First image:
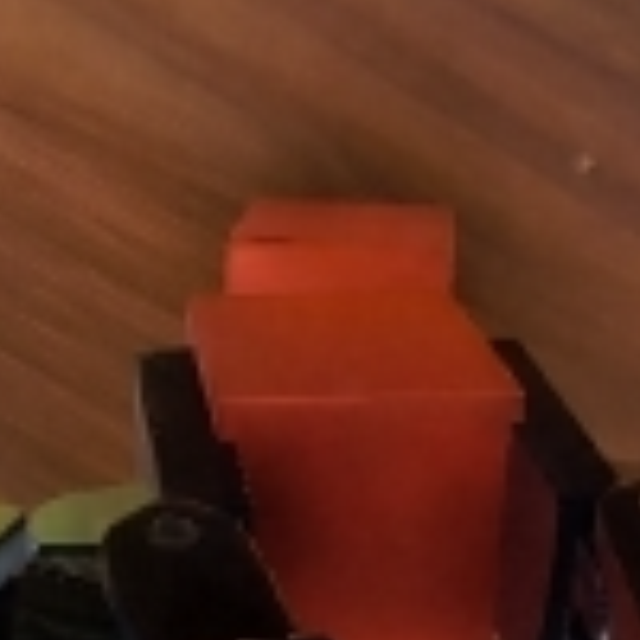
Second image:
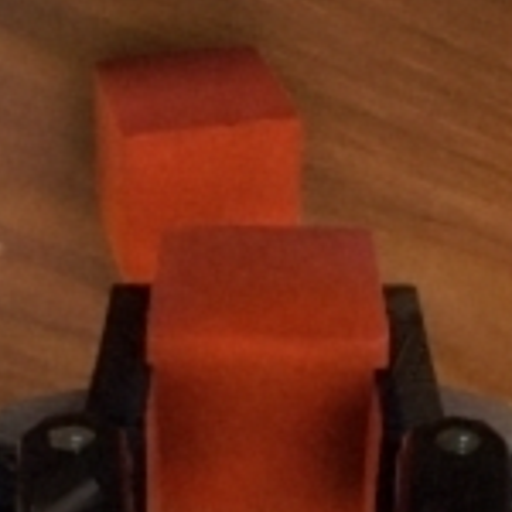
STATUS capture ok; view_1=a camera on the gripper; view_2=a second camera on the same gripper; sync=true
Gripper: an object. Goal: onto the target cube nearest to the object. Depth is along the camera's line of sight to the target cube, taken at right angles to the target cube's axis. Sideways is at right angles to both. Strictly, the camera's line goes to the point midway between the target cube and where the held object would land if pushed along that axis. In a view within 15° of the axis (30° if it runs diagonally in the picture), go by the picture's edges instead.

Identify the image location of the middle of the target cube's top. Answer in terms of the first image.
(335, 355)
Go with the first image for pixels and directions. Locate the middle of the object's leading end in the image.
(312, 413)
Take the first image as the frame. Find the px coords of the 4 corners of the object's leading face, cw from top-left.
(184, 293), (447, 287), (429, 524), (180, 533)
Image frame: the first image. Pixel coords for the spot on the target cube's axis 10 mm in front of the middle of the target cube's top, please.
(328, 376)
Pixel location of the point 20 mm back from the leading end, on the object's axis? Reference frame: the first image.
(346, 489)
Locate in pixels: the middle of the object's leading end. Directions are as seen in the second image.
(263, 313)
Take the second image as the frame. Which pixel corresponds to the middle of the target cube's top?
(214, 208)
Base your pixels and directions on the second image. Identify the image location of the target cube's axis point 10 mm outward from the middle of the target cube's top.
(230, 242)
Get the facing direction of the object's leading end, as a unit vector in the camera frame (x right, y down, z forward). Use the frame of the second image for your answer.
[0.02, -0.49, 0.87]
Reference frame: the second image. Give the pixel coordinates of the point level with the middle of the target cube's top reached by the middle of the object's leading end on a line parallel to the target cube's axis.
(215, 212)
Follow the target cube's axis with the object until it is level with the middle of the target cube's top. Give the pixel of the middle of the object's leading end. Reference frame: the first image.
(333, 350)
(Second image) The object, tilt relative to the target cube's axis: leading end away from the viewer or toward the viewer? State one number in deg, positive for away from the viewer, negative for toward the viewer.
11
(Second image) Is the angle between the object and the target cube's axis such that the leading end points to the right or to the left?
Right
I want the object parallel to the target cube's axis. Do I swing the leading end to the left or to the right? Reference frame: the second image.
Left
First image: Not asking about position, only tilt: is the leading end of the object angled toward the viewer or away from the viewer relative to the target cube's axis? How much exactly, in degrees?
Toward, 1°
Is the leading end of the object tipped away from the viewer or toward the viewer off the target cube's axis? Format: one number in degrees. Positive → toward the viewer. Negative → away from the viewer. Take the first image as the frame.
1
